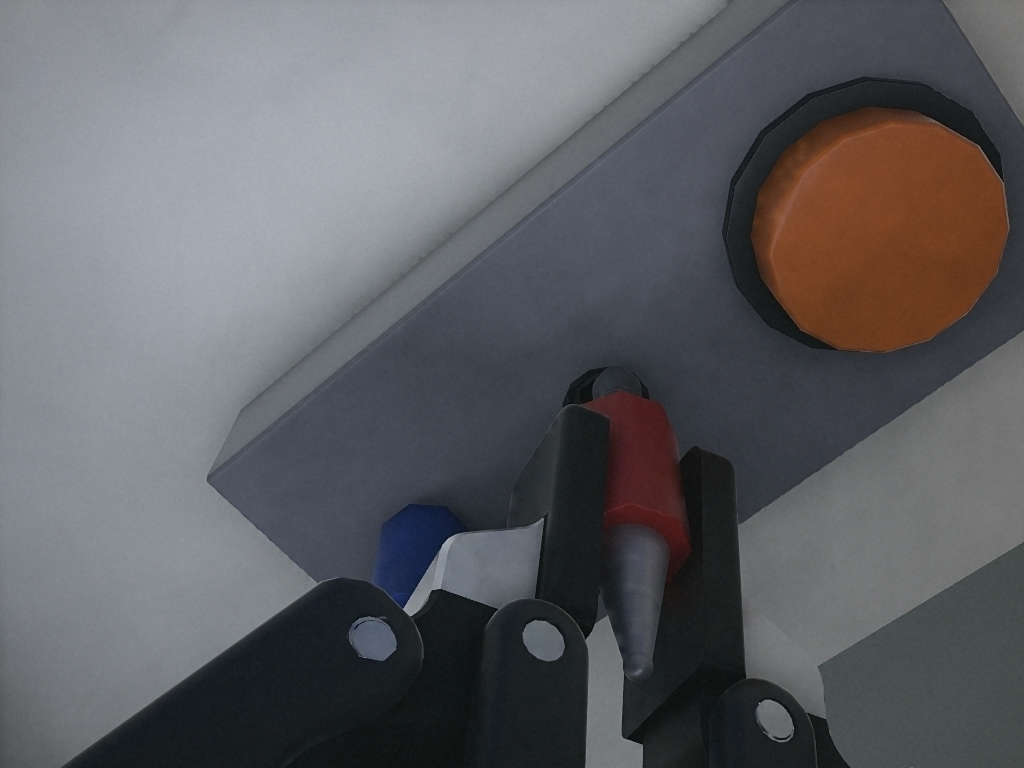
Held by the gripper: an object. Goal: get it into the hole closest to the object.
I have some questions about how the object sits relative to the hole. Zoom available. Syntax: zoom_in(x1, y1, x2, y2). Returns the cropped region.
zoom_in(480, 220, 760, 500)
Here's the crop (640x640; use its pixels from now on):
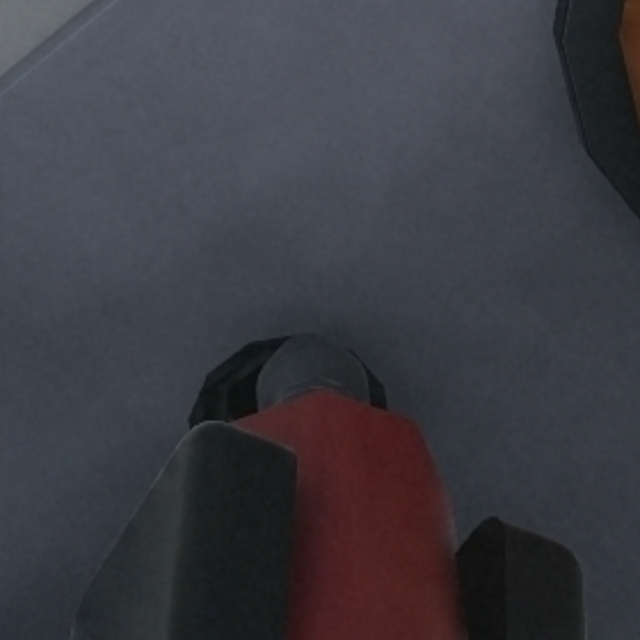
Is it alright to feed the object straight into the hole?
Not yet. Tilt the object's tail end 5° right and 7° towards the camera, pivoting on its leading end. Shift the object 2.7 mm left and 6.5 mm away from the camera. Then slide it straight in.
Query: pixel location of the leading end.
(310, 359)
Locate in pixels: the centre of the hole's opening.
(289, 427)
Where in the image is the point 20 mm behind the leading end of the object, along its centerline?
(322, 513)
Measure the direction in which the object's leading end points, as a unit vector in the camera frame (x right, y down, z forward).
[0.04, -0.52, 0.86]
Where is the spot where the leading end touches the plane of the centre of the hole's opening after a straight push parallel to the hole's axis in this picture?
(306, 343)
